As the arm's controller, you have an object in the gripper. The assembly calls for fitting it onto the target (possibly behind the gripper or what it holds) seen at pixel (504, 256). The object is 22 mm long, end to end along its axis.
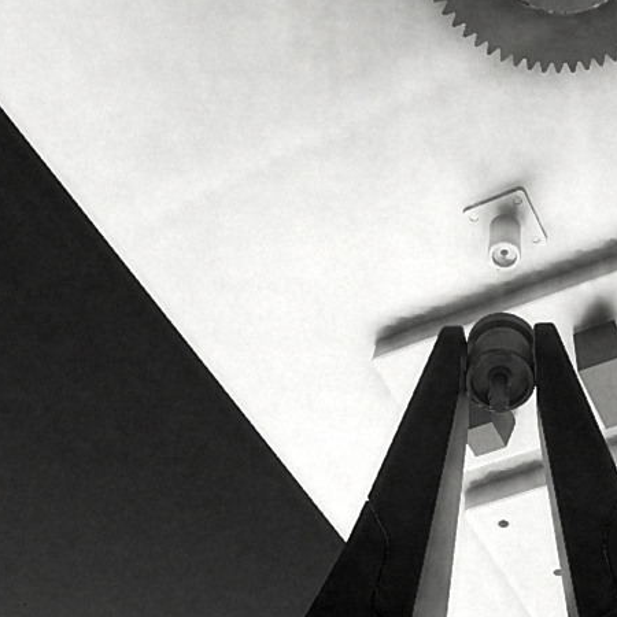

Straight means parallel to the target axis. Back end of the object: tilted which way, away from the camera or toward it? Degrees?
Toward the camera, 9°
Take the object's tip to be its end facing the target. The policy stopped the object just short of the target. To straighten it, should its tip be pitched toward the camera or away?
Its tip should be pitched toward the camera.
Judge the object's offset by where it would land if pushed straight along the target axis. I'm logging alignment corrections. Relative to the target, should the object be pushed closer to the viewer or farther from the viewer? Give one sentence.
It should be pushed closer to the viewer.
